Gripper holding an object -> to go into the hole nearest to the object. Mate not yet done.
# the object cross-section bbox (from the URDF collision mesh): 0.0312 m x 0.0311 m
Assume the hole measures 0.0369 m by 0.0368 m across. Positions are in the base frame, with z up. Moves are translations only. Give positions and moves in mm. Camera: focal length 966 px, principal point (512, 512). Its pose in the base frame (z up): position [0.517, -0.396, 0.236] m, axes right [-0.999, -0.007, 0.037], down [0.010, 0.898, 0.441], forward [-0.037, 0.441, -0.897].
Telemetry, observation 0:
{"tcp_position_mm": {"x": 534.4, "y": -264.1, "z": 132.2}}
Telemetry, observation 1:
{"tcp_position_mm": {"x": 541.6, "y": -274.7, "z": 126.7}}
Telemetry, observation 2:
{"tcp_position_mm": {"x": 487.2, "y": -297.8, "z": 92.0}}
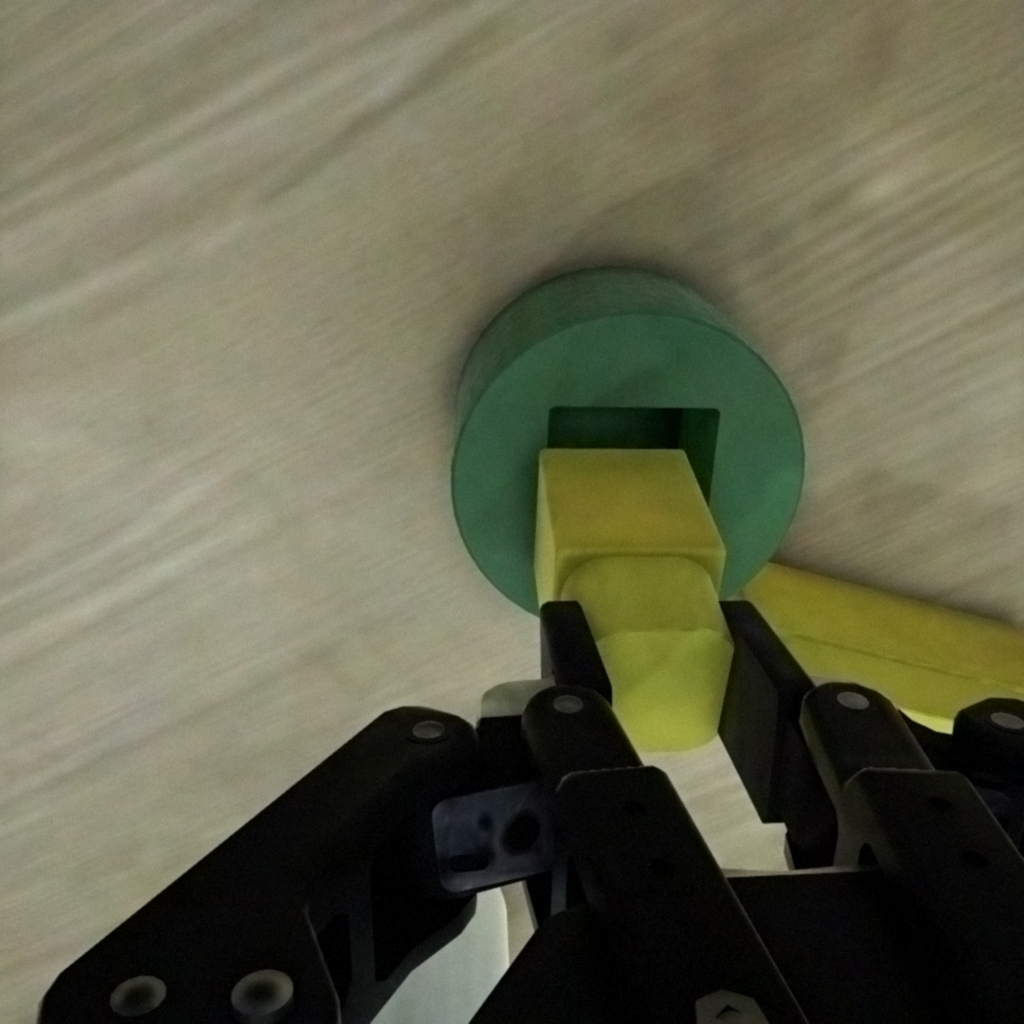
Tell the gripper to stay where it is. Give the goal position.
{"x": 487.2, "y": -297.8, "z": 92.0}
